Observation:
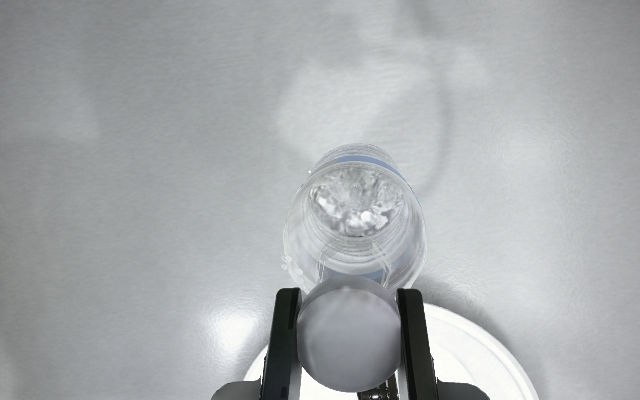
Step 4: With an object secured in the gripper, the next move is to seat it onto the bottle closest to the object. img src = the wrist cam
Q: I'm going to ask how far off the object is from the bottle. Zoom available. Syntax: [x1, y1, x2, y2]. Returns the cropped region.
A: [210, 180, 430, 400]
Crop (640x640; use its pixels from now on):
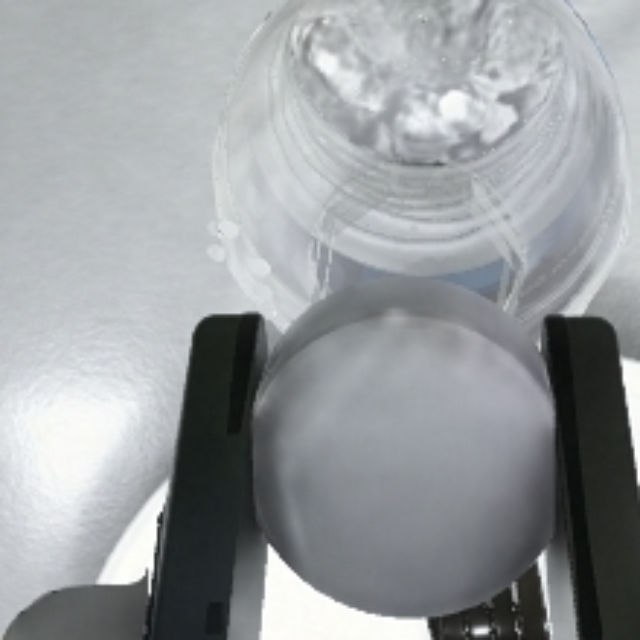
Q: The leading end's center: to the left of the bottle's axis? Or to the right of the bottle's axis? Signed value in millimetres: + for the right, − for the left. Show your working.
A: Leading end at [406, 417], bottle at [414, 287]
Gap along the axis ≈ 18.7 mm
Pushed straight on, it lands at [410, 345]
Its miss has a component of 2.3 px to the left
Scale that way ≈ 9.08 px/mm
Offset = 2.3 / 9.08 = 0.3 mm
Answer: -0.3
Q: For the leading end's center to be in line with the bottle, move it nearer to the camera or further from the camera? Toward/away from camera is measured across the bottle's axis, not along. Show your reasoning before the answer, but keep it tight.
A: Leading end at [406, 417], bottle at [414, 287]
Gap along the axis ≈ 18.7 mm
Pushed straight on, it lands at [410, 345]
Its miss has a component of 58.3 px further from the camera
Scale that way ≈ 8.62 px/mm
Offset = 58.3 / 8.62 = 6.8 mm
Answer: nearer
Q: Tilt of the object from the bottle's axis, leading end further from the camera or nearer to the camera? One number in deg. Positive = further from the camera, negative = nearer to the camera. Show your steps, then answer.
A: If it were straight, the object would be seen about 24° from end-on
It's seen about 23° from end-on
Its rear end leans 24 - 23 = 1° nearer to the camera, so its leading end points further from the camera
Answer: 1
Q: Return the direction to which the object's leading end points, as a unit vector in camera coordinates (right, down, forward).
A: [0.07, -0.16, 0.98]
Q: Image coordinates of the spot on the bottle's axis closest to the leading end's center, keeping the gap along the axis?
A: [412, 352]
